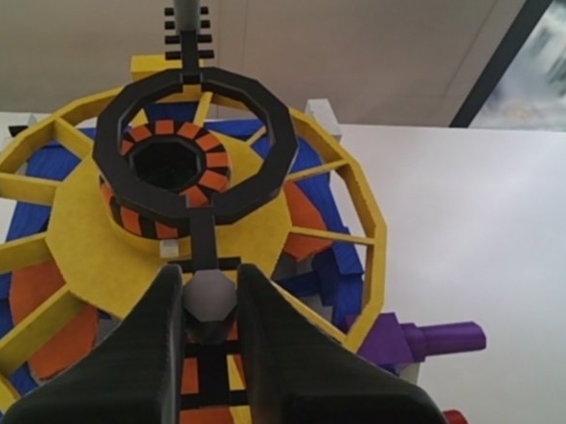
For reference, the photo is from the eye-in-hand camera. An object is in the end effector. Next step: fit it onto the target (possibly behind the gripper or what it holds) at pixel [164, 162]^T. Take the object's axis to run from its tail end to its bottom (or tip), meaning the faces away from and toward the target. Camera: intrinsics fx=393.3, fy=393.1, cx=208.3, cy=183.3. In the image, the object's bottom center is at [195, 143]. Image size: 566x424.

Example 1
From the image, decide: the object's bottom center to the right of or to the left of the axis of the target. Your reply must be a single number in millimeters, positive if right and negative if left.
15
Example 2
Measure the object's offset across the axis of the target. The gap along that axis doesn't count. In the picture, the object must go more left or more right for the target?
More left
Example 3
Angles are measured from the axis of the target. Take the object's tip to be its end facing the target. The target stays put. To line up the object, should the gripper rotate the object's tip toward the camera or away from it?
Rotate the tip 5° toward the camera.
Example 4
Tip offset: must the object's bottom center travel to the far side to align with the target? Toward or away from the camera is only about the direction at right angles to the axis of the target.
yes
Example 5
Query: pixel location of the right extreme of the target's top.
[229, 157]
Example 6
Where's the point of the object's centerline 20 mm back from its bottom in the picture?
[194, 110]
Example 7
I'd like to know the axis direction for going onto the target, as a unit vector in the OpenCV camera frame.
[0.00, 0.65, 0.76]
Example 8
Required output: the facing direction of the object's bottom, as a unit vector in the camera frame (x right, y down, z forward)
[-0.01, 0.58, 0.81]
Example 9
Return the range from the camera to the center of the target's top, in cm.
18.8 cm
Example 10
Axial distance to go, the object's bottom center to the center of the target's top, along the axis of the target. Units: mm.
13 mm
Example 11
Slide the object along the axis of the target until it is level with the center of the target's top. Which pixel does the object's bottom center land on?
[196, 163]
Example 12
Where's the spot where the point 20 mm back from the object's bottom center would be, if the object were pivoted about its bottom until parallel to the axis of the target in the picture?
[194, 107]
